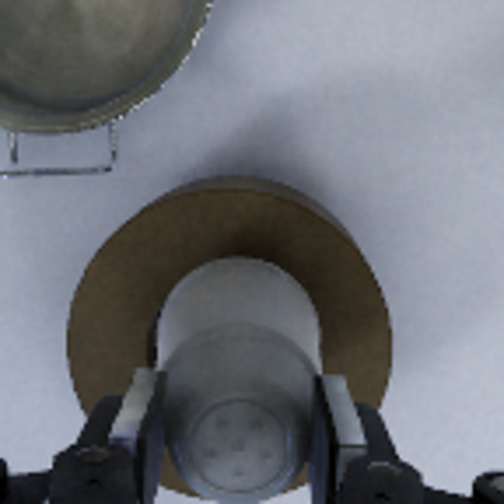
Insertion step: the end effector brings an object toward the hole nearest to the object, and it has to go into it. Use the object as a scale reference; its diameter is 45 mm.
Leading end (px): (238, 334)
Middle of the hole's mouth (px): (227, 351)
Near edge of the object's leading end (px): (252, 257)
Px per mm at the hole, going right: 3.4
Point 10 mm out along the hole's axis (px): (225, 362)
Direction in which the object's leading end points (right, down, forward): [0.00, -0.22, 0.98]
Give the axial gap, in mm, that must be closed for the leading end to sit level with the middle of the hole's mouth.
Hard to tell at this size: roughly 0 to 13 mm. A closer look would settle it.
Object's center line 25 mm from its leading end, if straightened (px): (233, 362)
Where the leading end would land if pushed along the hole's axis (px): (239, 324)
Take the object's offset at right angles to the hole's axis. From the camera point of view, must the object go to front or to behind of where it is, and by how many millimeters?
To behind, 9 mm
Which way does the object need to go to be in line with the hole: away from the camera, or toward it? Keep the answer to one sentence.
It needs to go away from the camera.
